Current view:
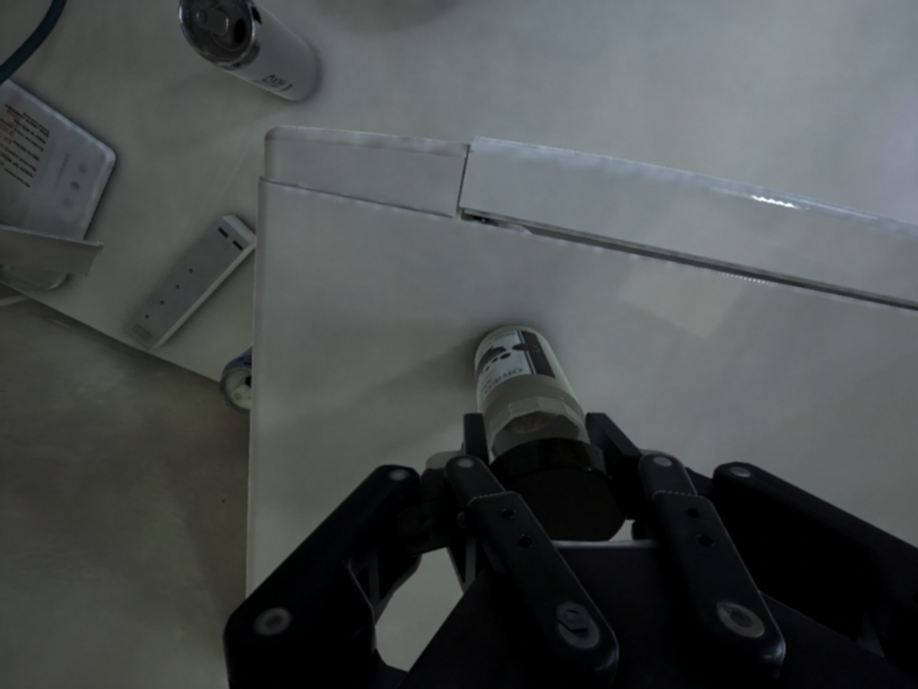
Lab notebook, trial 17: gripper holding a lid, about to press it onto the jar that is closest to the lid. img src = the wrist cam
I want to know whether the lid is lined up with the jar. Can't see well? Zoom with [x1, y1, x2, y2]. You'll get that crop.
[440, 330, 650, 540]
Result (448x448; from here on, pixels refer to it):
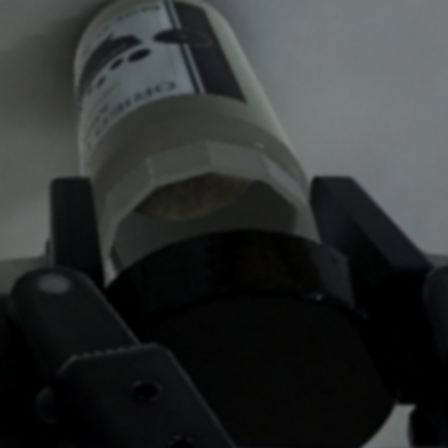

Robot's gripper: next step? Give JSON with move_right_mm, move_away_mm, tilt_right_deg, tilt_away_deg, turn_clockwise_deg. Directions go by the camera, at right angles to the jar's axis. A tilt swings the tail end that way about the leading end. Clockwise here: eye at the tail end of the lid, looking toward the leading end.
{"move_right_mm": 0.1, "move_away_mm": 0.4, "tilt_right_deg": 2, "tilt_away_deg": -10, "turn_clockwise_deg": 0}

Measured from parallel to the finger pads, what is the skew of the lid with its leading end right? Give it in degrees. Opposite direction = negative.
0

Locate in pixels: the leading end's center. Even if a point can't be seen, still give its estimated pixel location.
[229, 335]

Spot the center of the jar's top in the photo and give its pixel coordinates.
[210, 263]

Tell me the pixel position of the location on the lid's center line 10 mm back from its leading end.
[242, 391]

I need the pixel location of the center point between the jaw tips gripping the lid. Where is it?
[196, 221]

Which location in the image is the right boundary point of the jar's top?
[321, 237]

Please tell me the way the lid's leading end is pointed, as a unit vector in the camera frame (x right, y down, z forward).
[-0.01, -0.52, 0.85]

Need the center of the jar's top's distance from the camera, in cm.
16.8 cm

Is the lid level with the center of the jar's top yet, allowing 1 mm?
no

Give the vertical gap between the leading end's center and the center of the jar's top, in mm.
19.1

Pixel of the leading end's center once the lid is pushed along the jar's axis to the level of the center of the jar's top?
[209, 261]

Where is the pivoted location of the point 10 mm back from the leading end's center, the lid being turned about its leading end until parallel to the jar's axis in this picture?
[242, 382]

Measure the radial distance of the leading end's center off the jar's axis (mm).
0.5
